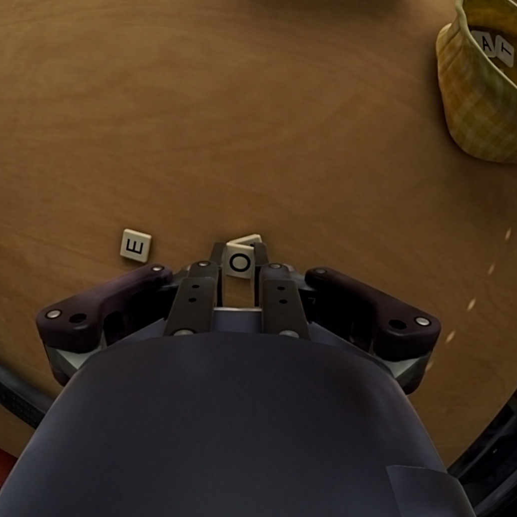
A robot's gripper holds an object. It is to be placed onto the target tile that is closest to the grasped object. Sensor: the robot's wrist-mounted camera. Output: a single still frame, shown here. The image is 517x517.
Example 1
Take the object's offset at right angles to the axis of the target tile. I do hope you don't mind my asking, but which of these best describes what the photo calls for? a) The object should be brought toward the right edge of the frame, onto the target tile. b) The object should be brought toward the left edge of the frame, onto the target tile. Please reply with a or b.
a

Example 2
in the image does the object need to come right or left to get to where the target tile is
right

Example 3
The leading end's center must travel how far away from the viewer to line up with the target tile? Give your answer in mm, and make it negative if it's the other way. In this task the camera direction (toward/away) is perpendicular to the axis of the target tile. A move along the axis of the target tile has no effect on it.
+0.4

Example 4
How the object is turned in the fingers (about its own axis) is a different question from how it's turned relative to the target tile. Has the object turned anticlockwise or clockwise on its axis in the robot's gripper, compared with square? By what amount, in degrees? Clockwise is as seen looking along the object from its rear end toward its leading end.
clockwise, 9 degrees

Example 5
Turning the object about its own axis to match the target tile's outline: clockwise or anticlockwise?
anticlockwise

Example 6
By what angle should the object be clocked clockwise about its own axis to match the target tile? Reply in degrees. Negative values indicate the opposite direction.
-27

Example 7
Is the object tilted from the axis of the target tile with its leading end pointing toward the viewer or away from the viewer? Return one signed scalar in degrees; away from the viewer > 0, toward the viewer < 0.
+4

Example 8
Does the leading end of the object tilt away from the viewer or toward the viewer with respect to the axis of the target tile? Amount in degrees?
away, 4 degrees

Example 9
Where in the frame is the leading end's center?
x=239, y=260

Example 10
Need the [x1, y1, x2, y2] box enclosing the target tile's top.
[229, 235, 267, 271]

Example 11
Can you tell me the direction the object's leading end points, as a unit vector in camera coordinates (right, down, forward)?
[0.05, -0.27, 0.96]

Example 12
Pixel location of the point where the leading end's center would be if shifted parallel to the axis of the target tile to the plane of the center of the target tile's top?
x=240, y=253

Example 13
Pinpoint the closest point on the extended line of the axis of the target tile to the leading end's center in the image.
x=249, y=261
